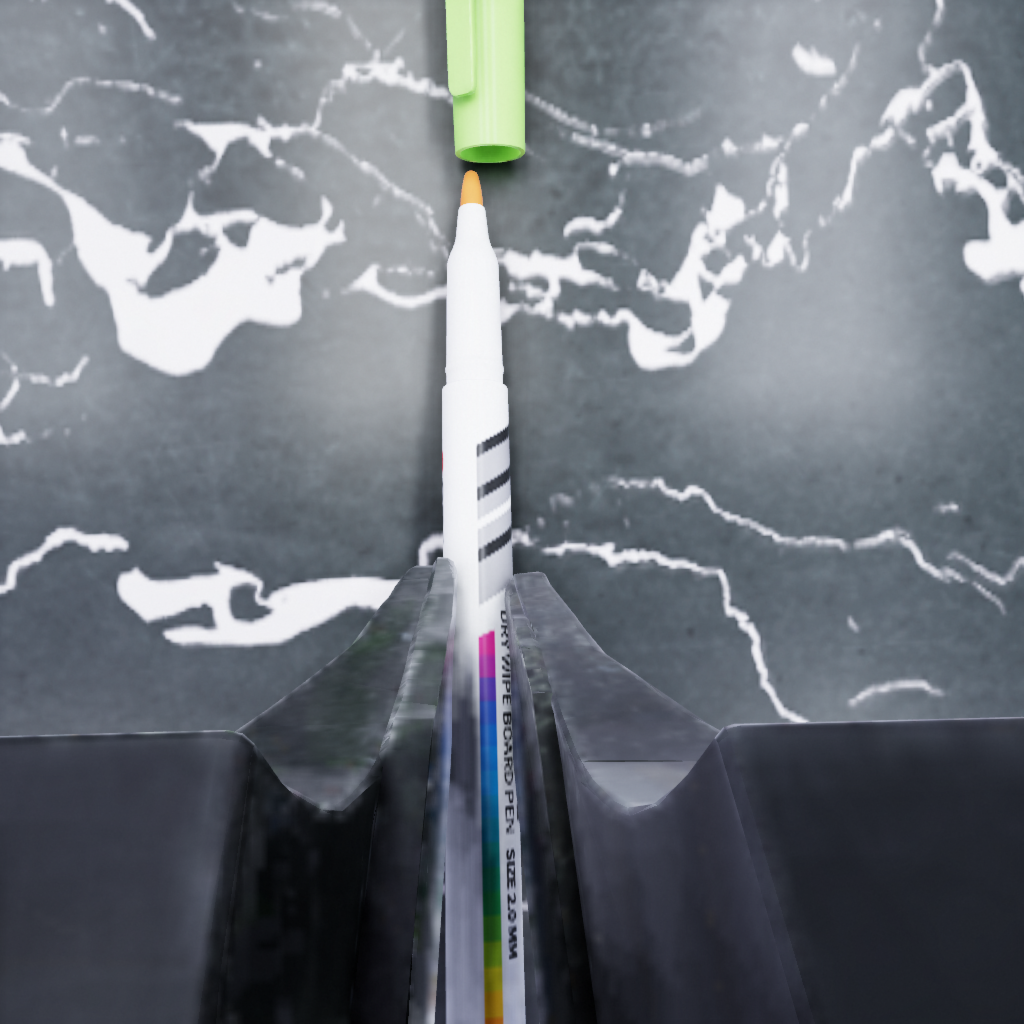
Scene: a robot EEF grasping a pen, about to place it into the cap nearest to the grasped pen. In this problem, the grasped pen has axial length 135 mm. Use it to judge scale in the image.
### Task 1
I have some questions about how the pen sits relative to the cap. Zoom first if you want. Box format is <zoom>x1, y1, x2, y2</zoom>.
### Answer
<zoom>340, 90, 600, 350</zoom>
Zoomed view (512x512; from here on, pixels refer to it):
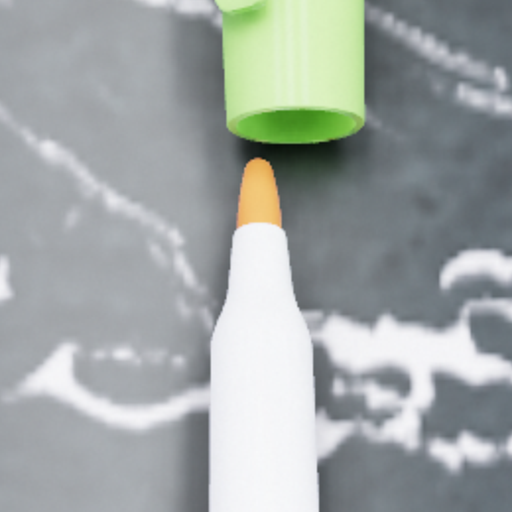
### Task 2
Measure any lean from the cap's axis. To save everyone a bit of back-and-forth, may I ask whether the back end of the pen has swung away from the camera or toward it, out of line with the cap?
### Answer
Toward
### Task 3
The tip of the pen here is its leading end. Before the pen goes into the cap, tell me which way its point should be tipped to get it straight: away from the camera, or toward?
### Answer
Toward
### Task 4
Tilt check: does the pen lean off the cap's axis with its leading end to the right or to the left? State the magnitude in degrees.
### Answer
0 deg
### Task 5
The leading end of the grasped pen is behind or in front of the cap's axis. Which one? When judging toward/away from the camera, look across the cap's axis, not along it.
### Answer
behind
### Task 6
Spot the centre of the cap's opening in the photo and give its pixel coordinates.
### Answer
(295, 126)
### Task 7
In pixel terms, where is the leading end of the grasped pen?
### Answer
(258, 161)
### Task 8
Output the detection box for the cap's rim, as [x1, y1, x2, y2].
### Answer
[236, 109, 355, 142]
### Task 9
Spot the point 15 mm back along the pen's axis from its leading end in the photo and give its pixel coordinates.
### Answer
(261, 335)
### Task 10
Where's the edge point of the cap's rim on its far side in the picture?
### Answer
(295, 142)
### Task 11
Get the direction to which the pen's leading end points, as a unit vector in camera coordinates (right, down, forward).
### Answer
[-0.02, -0.98, 0.20]
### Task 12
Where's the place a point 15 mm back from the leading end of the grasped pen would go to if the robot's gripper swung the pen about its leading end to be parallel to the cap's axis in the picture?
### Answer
(264, 351)
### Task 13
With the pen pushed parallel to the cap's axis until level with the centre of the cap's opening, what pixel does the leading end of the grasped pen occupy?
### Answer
(257, 137)
